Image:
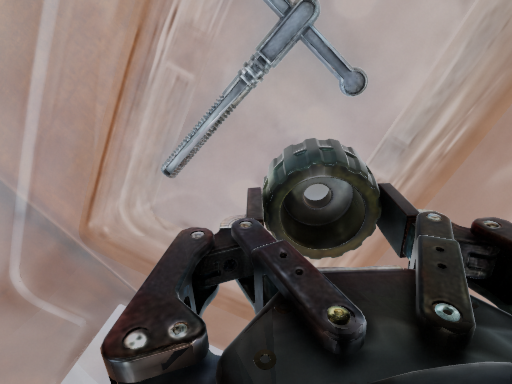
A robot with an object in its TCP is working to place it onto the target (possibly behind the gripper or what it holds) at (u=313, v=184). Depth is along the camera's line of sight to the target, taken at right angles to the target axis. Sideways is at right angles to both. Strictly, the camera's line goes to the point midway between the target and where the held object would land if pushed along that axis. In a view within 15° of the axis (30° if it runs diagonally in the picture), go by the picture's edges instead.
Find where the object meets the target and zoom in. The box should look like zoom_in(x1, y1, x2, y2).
zoom_in(220, 70, 410, 260)
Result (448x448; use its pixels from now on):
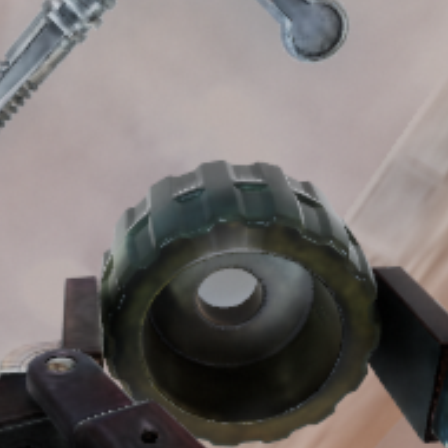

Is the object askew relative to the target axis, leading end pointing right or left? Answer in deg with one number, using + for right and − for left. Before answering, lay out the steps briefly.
Leading end at [225, 278]
20 mm back along its center line: [234, 319]
If it were straight, that would be at [236, 312]
The difference has a component of 4.0 px left
At about 4.64 px/mm, that's 4.0 / 4.64 = 0.9 mm
Its tail end leans asin(0.9 / 20) = 3° that way, so its leading end points right
=> 3

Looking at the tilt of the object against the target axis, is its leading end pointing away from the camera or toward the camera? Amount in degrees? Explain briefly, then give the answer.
Leading end at [225, 278]
20 mm back along its center line: [234, 319]
If it were straight, that would be at [236, 312]
The difference has a component of 7.1 px away from the camera
At about 4.13 px/mm, that's 7.1 / 4.13 = 1.7 mm
Its tail end leans asin(1.7 / 20) = 5° that way, so its leading end points toward the camera
=> Toward, 5°

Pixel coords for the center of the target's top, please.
[221, 269]

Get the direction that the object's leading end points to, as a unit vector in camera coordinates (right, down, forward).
[0.06, -0.47, 0.88]

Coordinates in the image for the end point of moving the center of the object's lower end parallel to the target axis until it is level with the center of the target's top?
[222, 268]

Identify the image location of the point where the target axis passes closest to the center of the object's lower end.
[224, 279]

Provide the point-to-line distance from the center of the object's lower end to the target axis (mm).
0.3 mm
